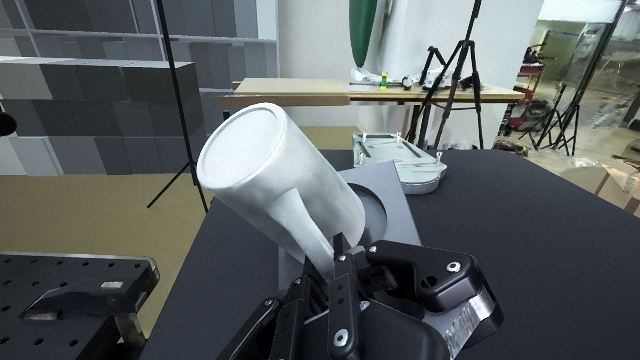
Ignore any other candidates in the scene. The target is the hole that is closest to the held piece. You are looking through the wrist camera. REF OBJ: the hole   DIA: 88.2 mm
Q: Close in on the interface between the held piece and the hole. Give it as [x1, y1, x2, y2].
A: [200, 80, 440, 320]
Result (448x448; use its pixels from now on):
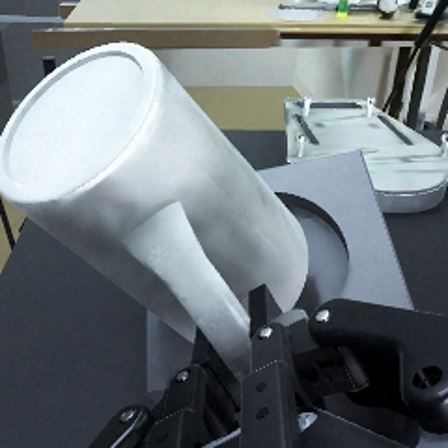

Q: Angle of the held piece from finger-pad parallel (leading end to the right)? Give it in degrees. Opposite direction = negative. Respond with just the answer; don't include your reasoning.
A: 0

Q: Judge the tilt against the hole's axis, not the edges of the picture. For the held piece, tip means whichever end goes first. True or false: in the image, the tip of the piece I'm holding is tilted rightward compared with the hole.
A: True

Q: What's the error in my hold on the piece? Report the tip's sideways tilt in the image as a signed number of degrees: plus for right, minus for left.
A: 13°

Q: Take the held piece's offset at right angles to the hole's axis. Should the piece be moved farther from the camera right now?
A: Yes

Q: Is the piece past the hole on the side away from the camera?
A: No

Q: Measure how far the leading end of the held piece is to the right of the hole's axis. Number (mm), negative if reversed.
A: -18.2
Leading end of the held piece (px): (231, 267)
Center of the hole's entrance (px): (265, 259)
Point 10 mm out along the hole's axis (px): (262, 250)
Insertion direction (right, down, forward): [0.21, 0.57, 0.79]
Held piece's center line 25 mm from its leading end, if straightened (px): (220, 244)
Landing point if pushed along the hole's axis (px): (235, 276)
